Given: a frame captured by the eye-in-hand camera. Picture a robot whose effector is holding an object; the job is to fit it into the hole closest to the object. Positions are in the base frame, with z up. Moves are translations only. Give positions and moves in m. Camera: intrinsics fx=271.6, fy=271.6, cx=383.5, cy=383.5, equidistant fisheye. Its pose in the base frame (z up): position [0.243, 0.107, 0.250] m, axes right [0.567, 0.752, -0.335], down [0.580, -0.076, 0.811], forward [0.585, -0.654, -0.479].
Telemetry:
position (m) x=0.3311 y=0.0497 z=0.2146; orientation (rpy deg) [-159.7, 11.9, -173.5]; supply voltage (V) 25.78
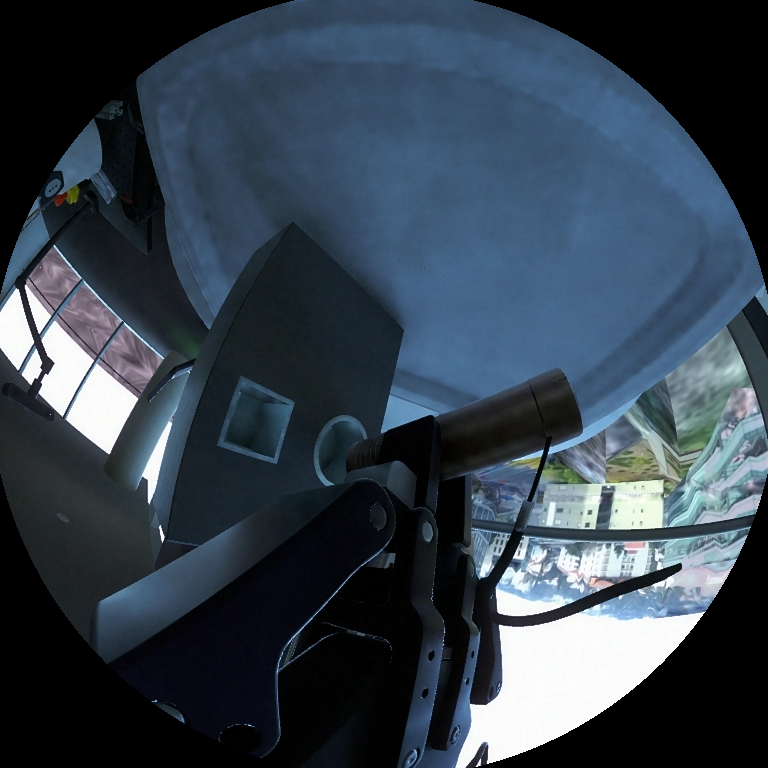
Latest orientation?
[-159.7, 11.9, -173.5]

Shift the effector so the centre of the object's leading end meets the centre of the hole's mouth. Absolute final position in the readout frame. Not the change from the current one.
x=0.3247 y=0.0381 z=0.2099
